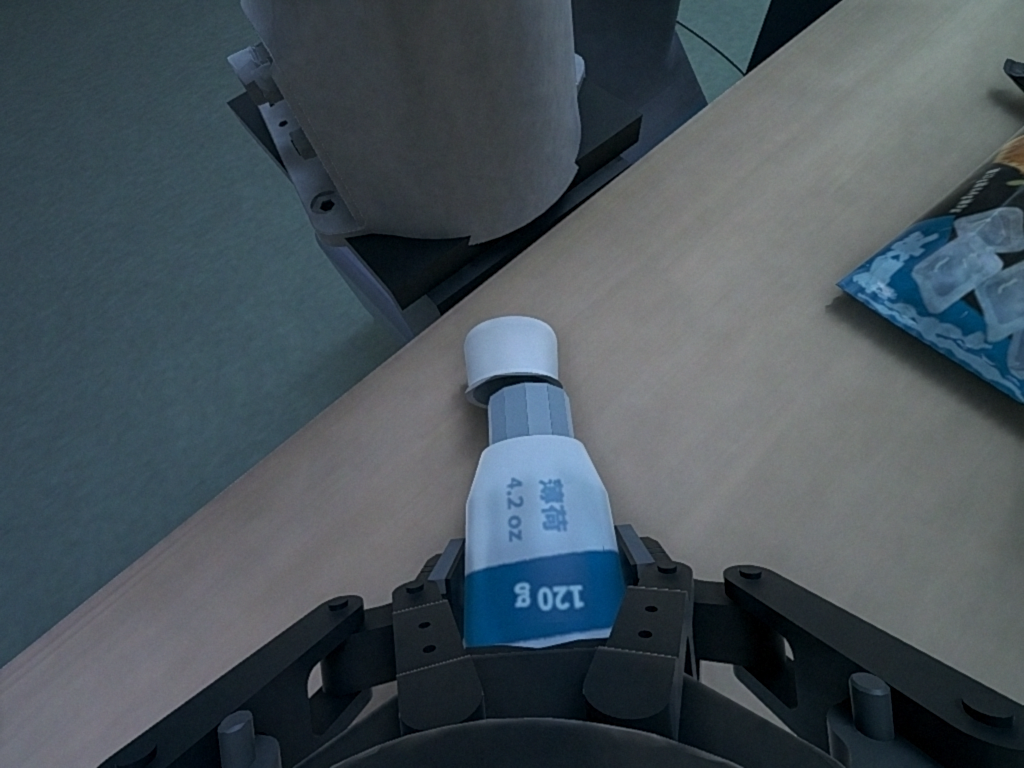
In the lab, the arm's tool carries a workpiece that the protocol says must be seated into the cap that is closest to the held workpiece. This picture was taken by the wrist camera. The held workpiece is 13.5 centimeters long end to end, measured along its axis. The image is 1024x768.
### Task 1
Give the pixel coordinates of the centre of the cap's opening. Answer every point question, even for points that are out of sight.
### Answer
x=514, y=392

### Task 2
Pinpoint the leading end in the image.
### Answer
x=528, y=402

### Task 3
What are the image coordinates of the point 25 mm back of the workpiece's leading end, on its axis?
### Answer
x=533, y=460

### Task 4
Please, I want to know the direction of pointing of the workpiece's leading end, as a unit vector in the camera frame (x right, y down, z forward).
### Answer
[-0.06, -0.86, 0.50]

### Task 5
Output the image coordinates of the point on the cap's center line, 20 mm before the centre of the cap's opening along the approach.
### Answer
x=517, y=439

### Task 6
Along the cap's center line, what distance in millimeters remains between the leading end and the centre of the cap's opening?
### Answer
4.8 mm

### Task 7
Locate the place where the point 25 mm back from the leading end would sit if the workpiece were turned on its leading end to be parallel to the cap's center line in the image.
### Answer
x=533, y=463

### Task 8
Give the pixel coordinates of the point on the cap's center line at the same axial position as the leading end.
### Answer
x=514, y=403

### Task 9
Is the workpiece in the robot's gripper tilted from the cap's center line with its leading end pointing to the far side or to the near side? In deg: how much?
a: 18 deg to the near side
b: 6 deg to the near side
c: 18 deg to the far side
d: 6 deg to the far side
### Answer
d

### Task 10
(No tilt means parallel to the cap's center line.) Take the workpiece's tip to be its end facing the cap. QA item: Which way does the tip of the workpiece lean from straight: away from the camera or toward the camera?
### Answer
The tip leans 6° away from the camera.

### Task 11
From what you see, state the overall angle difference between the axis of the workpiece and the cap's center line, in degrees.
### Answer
6
